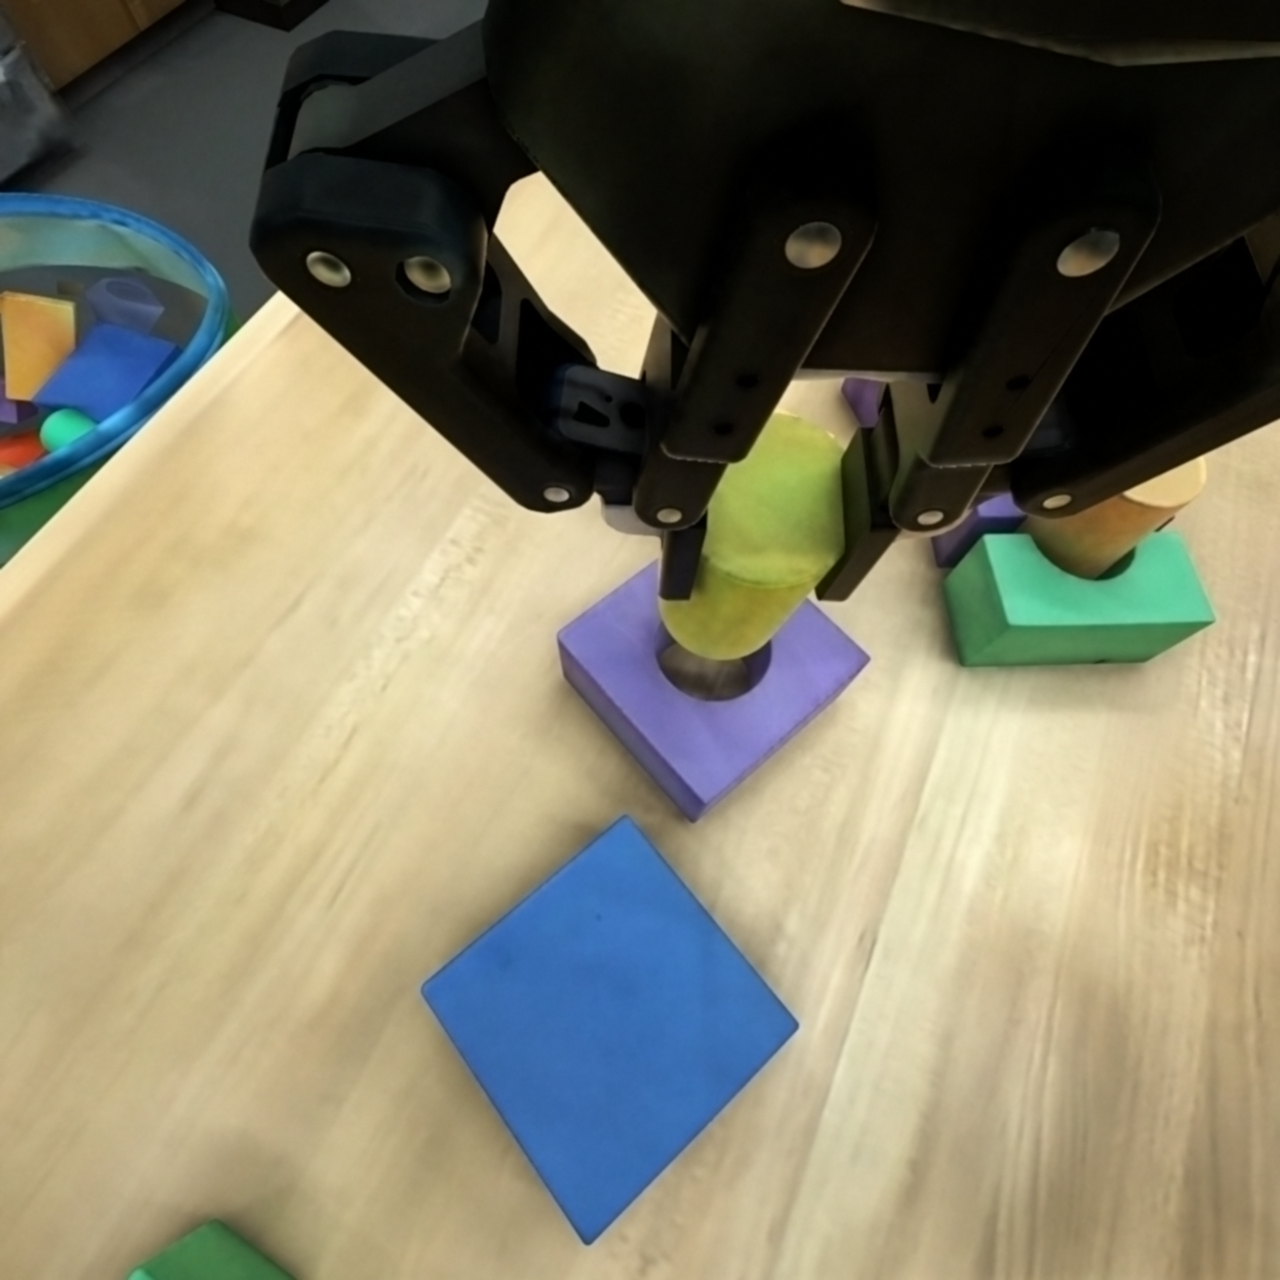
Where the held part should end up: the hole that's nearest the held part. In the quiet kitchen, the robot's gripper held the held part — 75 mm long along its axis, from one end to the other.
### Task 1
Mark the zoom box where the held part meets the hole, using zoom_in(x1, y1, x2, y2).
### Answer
zoom_in(370, 220, 890, 740)
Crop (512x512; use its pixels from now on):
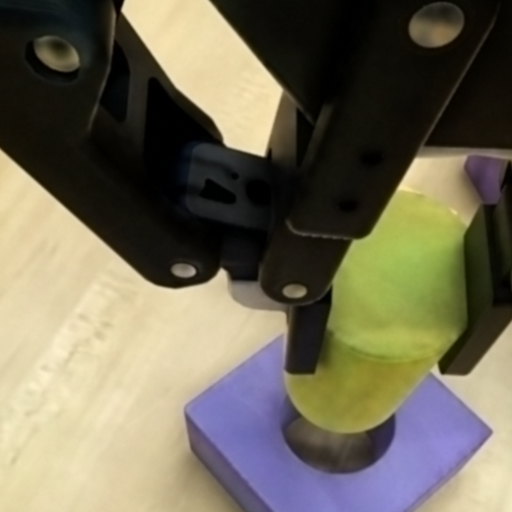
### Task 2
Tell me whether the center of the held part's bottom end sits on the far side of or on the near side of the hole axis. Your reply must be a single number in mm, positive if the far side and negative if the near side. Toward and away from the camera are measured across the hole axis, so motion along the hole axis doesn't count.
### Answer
4.3
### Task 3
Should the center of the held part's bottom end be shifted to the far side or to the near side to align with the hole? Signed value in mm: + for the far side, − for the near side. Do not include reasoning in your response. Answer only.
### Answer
-4.3
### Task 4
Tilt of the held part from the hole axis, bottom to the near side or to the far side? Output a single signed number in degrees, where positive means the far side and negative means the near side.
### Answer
11
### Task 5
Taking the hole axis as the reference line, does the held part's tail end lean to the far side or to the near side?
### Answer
Near side
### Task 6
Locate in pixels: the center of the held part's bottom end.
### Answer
(345, 373)
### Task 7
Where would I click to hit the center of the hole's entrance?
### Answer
(337, 419)
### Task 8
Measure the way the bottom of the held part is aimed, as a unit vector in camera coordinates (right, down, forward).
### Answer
[-0.02, 0.22, 0.98]
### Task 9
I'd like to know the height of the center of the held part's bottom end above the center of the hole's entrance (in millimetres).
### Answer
25.0
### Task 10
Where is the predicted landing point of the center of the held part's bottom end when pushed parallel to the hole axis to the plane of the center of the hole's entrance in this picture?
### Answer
(335, 407)
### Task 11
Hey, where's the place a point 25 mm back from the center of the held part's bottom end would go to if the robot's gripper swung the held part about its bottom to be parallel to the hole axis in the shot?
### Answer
(357, 331)
